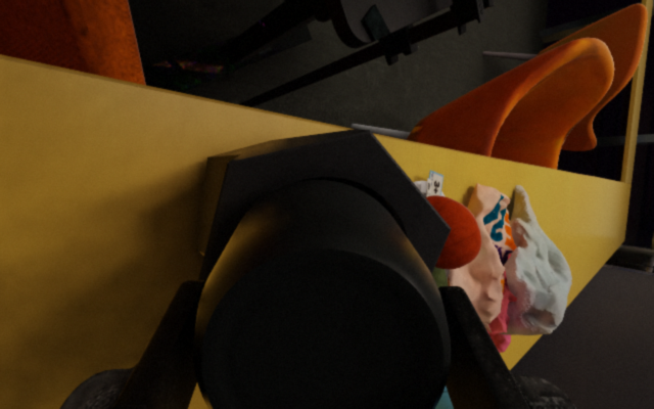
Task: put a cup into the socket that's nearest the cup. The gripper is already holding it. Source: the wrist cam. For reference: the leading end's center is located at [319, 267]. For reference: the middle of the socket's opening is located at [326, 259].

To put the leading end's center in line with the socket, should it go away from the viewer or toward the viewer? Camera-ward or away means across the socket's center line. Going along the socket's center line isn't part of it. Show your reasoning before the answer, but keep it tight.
Leading end at [319, 267], socket at [326, 259]
Gap along the axis ≈ 8.8 mm
Pushed straight in, it lands at [317, 259]
Its miss has a component of 1.8 px toward the viewer
Scale that way ≈ 1.91 px/mm
Offset = 1.8 / 1.91 = 0.9 mm
Final answer: Away
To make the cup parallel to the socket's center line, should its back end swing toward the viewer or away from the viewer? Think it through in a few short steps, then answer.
Leading end at [319, 267]
50 mm back along its center line: [320, 322]
If it were straight, that would be at [332, 345]
The difference has a component of 23.4 px toward the viewer
At about 2.93 px/mm, that's 23.4 / 2.93 = 8.0 mm
Its back end leans asin(8.0 / 50) = 9° that way, so its leading end points away from the viewer
Final answer: Away
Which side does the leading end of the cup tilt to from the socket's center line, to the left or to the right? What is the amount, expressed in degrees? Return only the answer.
Right, 3°
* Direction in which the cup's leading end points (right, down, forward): [-0.03, -0.11, 0.99]
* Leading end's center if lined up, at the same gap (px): [328, 267]
